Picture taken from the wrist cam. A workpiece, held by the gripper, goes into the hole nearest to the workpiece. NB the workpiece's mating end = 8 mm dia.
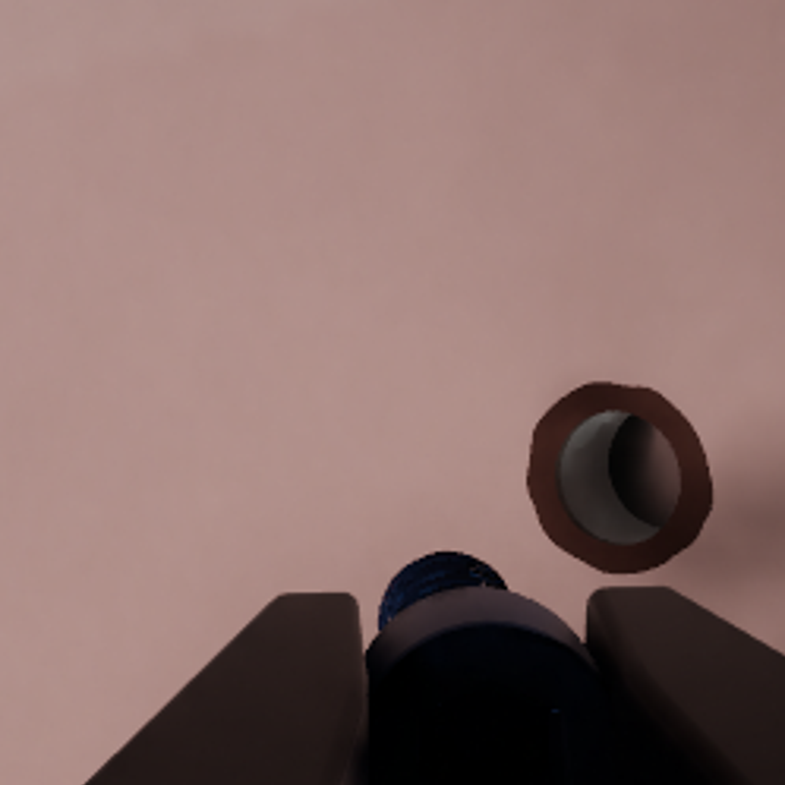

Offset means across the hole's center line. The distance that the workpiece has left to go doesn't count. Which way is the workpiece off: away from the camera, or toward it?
away
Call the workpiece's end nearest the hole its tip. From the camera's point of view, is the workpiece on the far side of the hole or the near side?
The far side
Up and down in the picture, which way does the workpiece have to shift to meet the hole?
Up
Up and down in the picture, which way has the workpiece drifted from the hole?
Down
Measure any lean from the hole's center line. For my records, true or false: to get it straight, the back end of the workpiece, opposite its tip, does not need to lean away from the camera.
False
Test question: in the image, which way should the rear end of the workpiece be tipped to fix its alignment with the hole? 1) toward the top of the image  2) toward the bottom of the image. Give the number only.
1
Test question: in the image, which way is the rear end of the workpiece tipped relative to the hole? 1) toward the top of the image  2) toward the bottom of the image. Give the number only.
2
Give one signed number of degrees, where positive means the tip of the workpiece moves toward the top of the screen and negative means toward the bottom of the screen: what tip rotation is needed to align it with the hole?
-12
